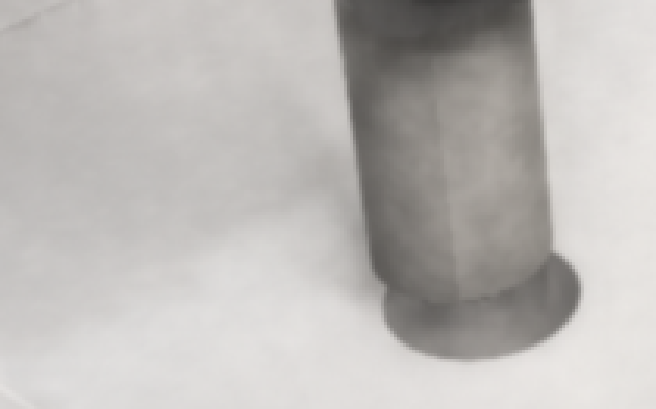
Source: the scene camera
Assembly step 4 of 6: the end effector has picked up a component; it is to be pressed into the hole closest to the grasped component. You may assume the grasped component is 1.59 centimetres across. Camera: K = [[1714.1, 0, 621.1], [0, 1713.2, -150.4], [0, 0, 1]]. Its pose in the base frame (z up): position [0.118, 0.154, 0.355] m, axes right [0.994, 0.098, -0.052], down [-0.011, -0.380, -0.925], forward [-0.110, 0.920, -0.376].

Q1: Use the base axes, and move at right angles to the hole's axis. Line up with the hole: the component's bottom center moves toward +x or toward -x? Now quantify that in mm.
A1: +x, 2 mm

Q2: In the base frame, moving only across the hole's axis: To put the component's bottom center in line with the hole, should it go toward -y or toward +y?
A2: -y

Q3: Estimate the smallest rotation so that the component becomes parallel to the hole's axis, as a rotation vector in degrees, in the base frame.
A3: [-1, 0, 0]

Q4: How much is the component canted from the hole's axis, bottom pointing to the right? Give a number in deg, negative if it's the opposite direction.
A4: 0

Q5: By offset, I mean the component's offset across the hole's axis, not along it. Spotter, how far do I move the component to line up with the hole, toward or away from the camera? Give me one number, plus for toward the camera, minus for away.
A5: +4 mm

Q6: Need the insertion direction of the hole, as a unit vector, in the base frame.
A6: [0.00, 0.00, -1.00]
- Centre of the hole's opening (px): (481, 294)
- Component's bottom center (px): (462, 249)
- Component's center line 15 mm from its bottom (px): (445, 101)
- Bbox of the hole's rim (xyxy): [384, 237, 579, 358]
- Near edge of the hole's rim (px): (488, 357)
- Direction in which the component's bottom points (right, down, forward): [0.06, 0.92, 0.39]
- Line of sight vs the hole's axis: 54°
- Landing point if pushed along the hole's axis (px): (464, 272)
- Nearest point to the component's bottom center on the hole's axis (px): (479, 271)
